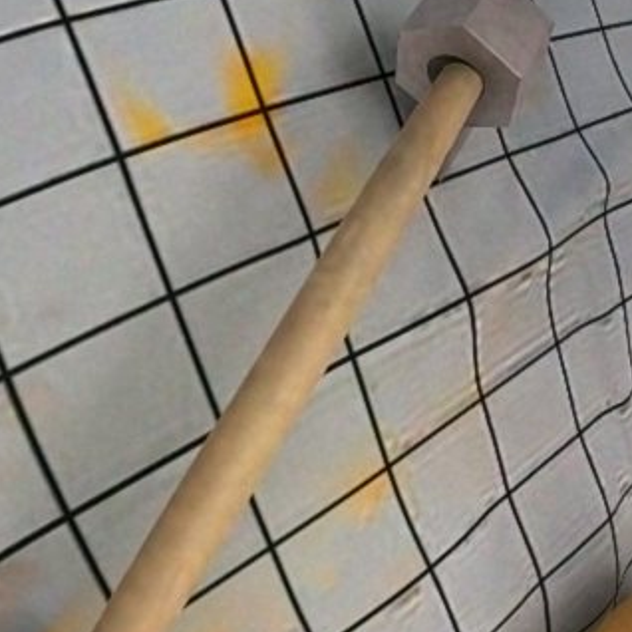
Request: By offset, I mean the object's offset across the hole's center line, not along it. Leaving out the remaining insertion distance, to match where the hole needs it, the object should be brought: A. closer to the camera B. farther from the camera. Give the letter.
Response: B

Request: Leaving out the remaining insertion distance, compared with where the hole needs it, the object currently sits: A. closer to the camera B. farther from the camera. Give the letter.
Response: A

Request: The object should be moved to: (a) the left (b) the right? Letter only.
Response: a

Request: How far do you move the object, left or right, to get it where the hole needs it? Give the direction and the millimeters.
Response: 1.7 mm left

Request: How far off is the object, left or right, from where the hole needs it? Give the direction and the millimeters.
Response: 1.7 mm right

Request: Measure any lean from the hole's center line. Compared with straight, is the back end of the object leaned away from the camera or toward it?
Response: Away from the camera
